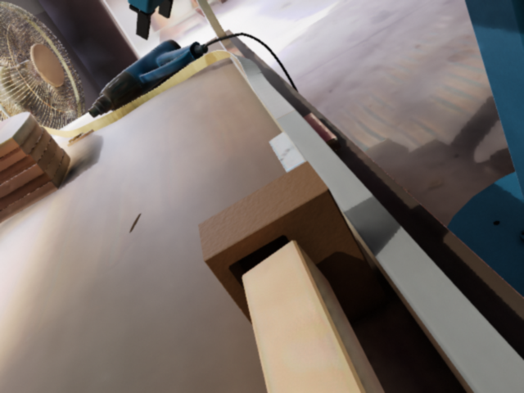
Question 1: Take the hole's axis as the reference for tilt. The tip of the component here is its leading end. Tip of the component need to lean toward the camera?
Yes
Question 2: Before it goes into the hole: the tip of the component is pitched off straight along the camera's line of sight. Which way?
Away from the lens
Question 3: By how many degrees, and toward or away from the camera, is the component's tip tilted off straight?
2 degrees, away from the camera.
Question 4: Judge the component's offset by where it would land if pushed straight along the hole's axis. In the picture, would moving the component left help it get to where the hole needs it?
Yes
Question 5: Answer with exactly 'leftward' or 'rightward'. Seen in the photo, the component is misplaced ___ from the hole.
rightward
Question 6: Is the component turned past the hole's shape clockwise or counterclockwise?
counterclockwise
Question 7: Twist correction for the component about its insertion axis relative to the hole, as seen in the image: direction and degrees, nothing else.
clockwise 7°
